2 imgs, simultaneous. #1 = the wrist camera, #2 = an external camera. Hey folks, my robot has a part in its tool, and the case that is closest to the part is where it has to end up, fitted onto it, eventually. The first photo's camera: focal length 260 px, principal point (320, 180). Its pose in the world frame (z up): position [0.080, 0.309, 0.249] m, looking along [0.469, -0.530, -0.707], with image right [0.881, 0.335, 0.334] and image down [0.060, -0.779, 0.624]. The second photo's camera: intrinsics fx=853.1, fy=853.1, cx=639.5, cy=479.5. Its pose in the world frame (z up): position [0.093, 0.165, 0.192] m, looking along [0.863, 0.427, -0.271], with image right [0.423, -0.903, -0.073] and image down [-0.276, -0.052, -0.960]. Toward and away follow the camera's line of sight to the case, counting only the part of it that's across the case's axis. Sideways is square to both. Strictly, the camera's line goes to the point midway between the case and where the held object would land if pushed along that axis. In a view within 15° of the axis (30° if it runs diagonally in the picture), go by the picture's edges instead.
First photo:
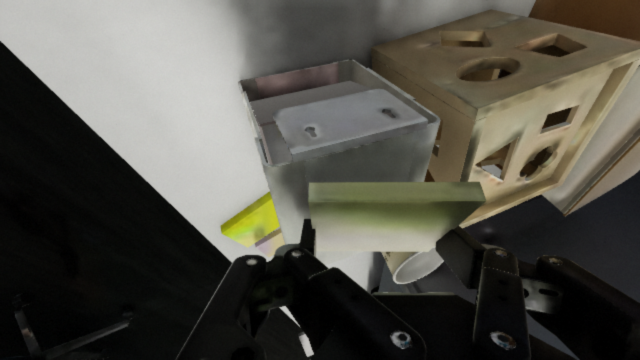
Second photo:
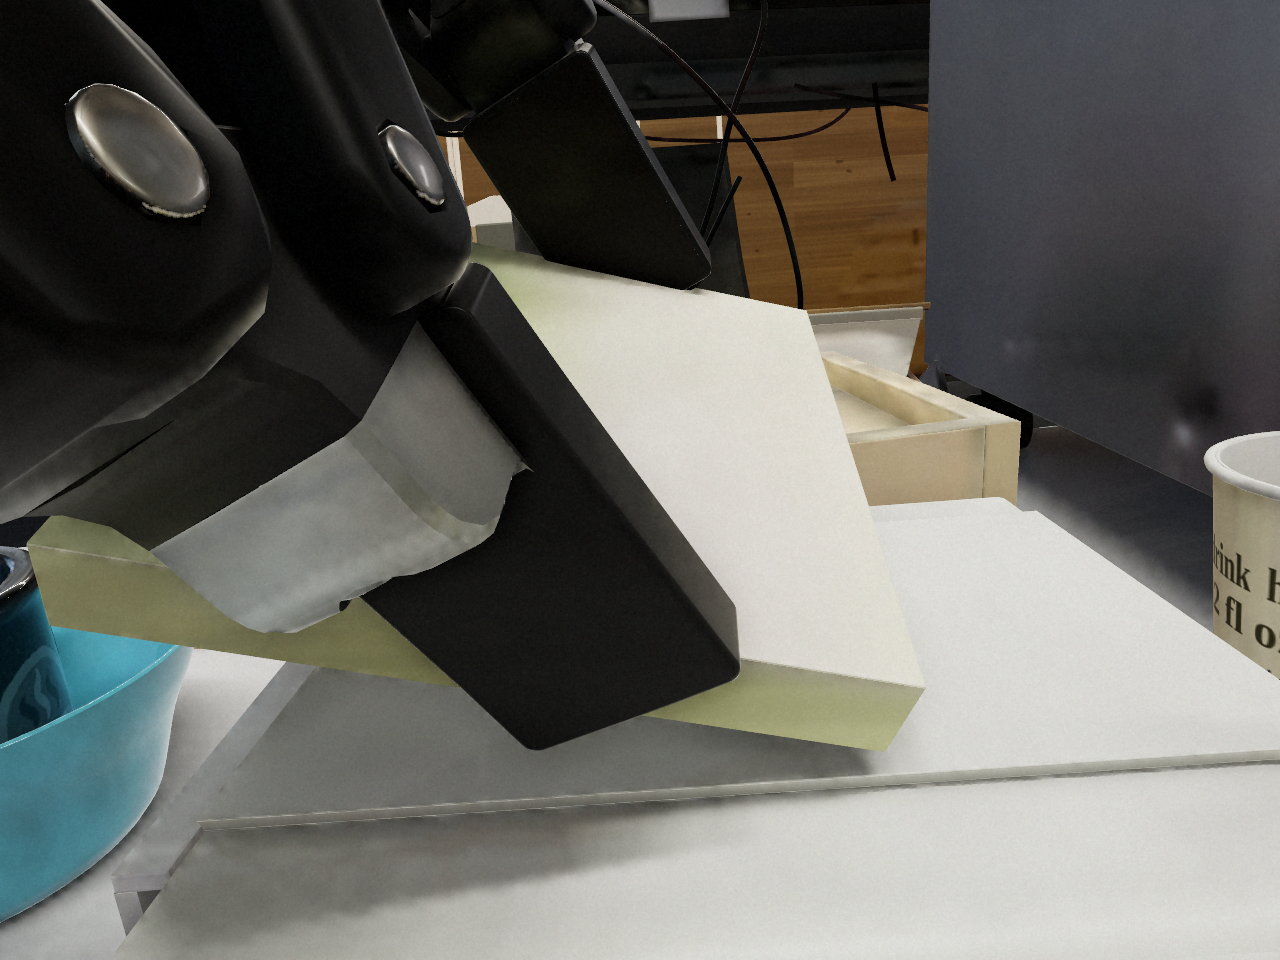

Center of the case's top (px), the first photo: (364, 207)
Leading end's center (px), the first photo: (379, 215)
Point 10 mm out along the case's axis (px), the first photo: (370, 217)
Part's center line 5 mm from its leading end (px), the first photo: (380, 223)
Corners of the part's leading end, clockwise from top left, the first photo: (308, 182), (479, 181), (426, 237), (315, 237)
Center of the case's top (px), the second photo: (714, 612)
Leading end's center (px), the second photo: (536, 452)
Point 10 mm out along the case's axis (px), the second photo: (711, 545)
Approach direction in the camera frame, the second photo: [0.07, 0.96, 0.27]
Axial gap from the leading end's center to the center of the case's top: 26.0 mm
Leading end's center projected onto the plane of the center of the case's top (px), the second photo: (557, 637)
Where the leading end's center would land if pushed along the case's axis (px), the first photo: (359, 187)

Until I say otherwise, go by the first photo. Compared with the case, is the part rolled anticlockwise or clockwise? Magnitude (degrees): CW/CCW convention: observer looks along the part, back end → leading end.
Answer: 0.5° anticlockwise

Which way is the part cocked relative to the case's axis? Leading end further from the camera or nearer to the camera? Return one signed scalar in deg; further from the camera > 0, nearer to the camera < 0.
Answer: -6.5

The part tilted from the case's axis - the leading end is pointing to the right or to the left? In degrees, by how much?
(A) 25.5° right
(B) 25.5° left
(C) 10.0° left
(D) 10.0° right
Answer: A

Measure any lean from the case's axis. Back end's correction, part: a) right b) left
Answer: a

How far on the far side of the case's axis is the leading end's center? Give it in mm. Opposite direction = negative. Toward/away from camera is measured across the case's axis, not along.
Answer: -21.8

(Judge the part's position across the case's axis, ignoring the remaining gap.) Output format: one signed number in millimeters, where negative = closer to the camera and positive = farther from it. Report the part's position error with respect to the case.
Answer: -21.8

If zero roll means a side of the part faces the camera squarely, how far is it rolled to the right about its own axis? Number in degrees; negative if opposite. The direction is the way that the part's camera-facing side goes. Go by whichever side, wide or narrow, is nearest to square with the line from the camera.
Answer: +11.8

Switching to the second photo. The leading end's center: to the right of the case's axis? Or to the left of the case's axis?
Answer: Left

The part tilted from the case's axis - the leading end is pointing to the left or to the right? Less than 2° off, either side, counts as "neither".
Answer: Left

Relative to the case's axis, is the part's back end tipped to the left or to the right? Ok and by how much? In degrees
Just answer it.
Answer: 14.8° right

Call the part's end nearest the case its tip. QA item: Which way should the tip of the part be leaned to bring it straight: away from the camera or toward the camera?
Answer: The tip should be leaned 21.9° toward the camera.

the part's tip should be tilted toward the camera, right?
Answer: yes
